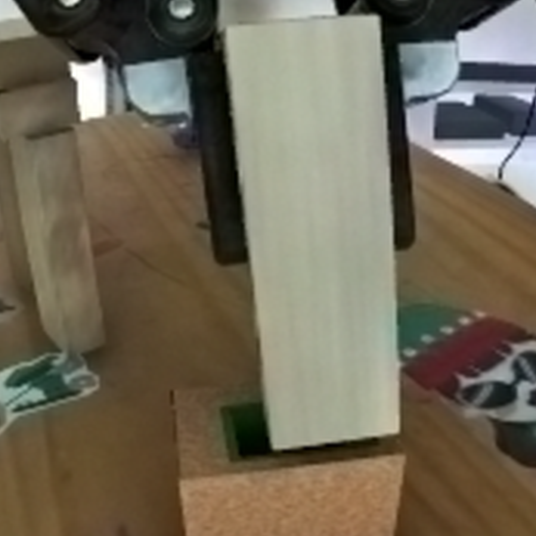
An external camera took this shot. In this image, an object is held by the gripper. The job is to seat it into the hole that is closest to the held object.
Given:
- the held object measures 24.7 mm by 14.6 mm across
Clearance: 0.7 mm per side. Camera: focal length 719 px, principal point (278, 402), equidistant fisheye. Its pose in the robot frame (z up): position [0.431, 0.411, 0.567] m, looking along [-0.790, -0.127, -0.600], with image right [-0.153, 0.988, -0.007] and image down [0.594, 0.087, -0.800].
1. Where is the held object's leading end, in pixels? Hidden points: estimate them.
(330, 425)

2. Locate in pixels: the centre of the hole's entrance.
(297, 425)

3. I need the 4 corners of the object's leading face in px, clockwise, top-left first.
(264, 416), (382, 400), (400, 434), (271, 452)

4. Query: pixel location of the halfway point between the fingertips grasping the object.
(312, 250)

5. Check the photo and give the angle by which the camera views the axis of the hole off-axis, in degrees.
51 degrees

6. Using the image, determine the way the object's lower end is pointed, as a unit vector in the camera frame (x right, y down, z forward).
[0.10, 0.89, 0.45]

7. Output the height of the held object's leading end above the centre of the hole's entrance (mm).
4 mm

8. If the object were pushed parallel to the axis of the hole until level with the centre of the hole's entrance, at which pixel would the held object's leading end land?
(329, 440)

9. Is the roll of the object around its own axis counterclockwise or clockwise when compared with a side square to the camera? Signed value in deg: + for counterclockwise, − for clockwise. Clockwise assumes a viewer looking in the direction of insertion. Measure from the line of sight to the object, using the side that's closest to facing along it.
8

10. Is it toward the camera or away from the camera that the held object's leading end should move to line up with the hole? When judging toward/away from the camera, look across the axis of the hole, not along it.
Away

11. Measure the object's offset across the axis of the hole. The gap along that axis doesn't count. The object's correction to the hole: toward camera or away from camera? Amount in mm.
Away from camera, 5 mm.

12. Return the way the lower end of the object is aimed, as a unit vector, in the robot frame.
[0.16, 0.12, -0.98]

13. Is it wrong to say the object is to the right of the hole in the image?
No

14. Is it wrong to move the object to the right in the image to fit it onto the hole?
Yes

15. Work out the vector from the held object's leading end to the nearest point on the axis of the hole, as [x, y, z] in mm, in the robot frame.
[-4.0, -7.0, 0.0]

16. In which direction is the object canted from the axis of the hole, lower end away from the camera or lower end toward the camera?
Toward

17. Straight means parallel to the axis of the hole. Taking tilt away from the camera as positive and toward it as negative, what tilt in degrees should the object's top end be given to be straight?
-10°

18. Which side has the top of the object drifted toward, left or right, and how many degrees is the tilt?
Left, 6°

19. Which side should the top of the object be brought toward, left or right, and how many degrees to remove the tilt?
Right, 6°

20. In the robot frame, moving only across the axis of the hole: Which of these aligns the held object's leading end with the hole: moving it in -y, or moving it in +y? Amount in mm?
-y, 7 mm
